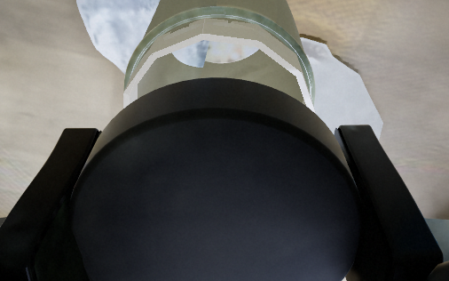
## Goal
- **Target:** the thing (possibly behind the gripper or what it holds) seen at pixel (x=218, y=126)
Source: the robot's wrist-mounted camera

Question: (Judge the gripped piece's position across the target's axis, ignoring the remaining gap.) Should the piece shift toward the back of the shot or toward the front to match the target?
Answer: Toward the front
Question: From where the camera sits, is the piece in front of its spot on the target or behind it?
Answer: behind
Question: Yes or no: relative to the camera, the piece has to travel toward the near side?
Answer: Yes
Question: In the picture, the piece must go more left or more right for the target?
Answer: More left
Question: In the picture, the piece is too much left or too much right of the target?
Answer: Too much right
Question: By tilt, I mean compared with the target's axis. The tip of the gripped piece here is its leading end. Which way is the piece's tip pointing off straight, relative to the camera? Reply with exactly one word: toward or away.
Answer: away
